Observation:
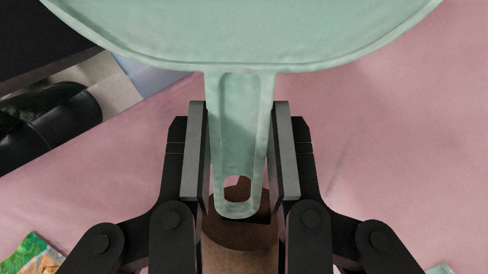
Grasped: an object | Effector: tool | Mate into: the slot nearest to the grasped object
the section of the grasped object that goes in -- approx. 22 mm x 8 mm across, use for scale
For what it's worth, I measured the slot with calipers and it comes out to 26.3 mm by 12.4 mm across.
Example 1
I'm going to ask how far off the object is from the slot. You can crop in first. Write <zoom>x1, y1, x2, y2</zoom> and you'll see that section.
<zoom>110, 24, 360, 274</zoom>
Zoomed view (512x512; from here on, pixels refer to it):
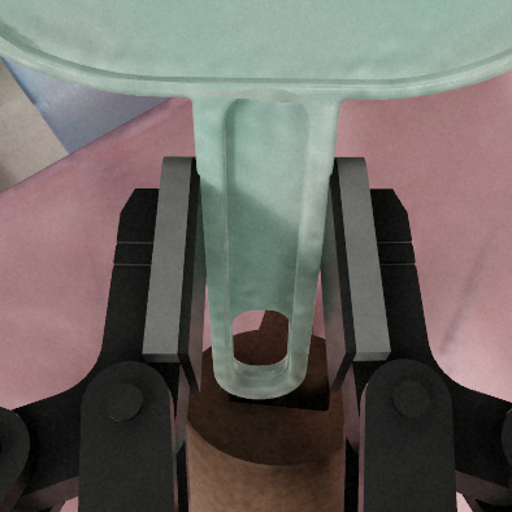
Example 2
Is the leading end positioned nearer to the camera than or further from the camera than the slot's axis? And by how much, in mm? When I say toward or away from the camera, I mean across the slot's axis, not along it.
2.1 mm nearer
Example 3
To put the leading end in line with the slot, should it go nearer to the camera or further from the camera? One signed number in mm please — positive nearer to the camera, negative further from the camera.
-2.1
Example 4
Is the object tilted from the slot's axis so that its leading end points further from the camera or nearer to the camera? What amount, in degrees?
10.1 deg further
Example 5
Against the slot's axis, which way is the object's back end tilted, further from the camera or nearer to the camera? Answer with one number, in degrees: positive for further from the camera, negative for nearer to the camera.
-10.1
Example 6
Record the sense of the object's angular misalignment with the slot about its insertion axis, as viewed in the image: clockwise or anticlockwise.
anticlockwise
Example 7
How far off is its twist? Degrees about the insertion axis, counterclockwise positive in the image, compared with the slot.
+8.5
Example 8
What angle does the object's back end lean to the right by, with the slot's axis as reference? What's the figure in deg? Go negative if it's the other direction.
0.2
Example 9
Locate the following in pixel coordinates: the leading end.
(259, 387)
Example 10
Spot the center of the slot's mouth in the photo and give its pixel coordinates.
(276, 387)
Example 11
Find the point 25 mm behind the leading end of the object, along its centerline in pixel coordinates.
(261, 317)
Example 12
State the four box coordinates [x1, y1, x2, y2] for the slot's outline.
[219, 365, 330, 411]
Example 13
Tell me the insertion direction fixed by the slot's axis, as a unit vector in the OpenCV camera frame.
[-0.03, 0.87, 0.49]
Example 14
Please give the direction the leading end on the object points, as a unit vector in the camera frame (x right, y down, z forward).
[-0.03, 0.77, 0.63]
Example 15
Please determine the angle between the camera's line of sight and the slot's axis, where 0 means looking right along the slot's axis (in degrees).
46.4
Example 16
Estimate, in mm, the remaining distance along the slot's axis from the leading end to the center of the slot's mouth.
1.8 mm
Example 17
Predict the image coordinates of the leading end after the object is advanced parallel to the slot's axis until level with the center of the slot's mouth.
(259, 393)
